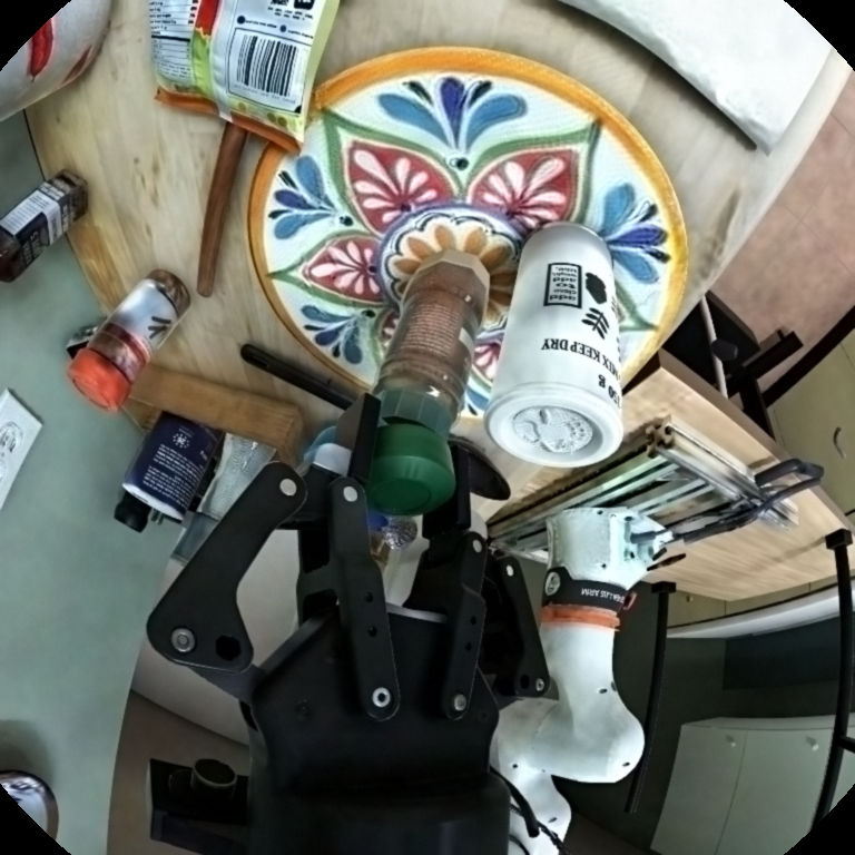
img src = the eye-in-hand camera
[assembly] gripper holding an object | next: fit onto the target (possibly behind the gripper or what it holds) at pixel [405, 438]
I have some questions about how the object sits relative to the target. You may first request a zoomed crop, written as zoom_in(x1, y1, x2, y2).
zoom_in(330, 370, 510, 550)
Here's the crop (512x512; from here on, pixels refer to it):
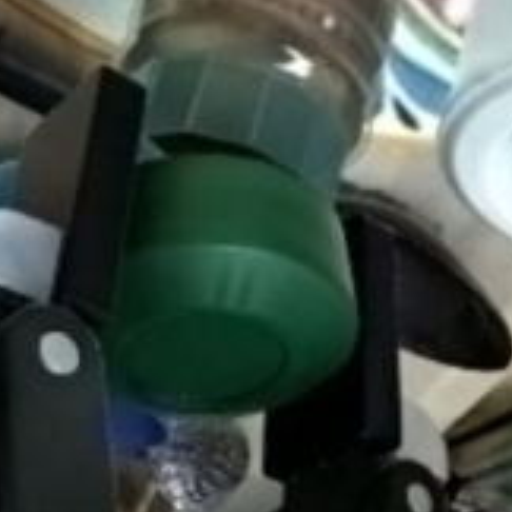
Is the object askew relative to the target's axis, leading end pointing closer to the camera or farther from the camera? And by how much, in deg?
farther, 14.6°
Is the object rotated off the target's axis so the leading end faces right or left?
left
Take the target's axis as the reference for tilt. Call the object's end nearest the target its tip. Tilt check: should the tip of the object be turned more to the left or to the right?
right
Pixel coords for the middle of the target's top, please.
[214, 196]
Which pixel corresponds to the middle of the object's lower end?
[201, 252]
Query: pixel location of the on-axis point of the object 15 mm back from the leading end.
[202, 341]
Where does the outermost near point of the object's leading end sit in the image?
[220, 152]
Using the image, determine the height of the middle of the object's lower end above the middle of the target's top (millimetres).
9.1 mm
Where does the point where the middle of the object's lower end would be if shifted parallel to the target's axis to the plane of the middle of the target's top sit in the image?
[216, 197]
